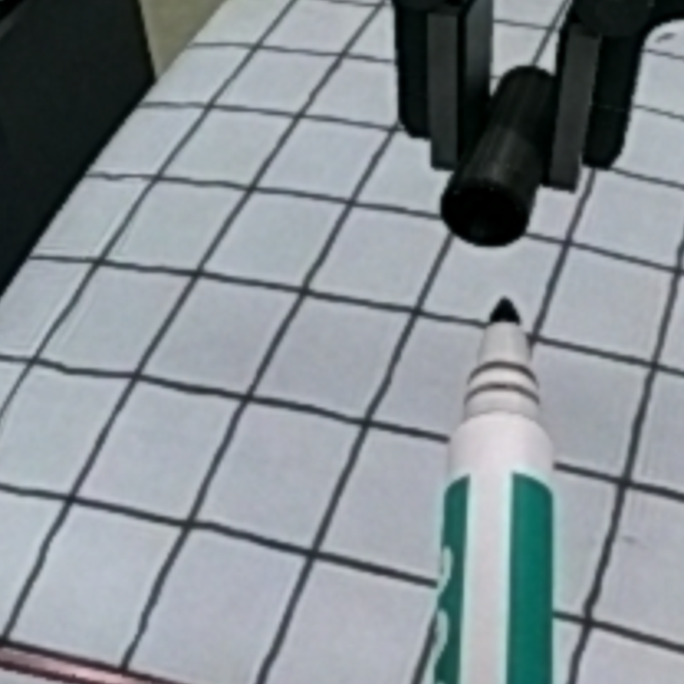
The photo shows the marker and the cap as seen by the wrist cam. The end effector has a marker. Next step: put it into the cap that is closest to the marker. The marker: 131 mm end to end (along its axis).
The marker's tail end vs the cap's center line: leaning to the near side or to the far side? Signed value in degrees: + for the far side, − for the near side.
1

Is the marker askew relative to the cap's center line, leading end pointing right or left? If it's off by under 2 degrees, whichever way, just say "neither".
Left

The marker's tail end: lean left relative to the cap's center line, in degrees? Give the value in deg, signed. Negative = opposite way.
-11
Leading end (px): (505, 299)
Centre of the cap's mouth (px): (483, 215)
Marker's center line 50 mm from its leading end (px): (497, 554)
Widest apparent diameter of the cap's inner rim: 73 px
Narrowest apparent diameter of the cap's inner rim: 53 px
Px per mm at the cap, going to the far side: 4.2
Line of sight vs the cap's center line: 41 degrees
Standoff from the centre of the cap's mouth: 17.4 mm
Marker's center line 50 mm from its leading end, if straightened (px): (430, 536)
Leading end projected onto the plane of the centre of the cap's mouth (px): (526, 236)
